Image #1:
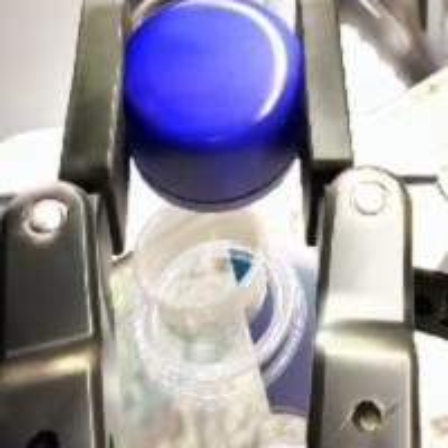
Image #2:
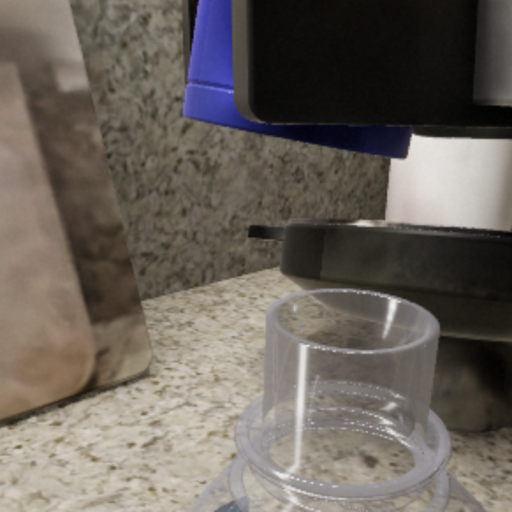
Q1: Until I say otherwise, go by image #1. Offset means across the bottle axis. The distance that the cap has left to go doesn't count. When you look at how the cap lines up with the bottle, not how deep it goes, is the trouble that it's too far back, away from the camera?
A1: Yes

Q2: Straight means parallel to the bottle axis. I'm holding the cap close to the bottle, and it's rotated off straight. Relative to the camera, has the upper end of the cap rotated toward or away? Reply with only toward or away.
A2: toward

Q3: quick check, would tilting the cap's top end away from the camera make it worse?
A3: no

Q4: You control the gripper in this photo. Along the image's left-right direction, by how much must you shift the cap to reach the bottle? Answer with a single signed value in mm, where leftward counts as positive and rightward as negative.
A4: +8.6 mm

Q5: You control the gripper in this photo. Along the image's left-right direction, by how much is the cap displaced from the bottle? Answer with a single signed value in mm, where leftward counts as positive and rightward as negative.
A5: -8.6 mm

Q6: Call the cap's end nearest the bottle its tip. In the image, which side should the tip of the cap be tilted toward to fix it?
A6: Right

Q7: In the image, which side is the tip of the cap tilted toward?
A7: Left
